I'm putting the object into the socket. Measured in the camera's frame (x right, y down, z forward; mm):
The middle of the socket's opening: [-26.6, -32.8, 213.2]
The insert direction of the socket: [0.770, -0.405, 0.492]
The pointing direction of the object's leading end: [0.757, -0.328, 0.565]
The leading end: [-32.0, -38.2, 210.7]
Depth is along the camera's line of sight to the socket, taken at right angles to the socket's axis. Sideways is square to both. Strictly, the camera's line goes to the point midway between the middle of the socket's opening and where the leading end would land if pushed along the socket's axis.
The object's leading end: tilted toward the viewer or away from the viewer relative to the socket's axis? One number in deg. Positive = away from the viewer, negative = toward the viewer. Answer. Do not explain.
+4
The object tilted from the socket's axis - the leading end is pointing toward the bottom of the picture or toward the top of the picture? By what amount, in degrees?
5° down
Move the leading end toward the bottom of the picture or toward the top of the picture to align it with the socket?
Down
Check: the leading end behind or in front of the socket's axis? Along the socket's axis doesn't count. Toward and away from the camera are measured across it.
Behind
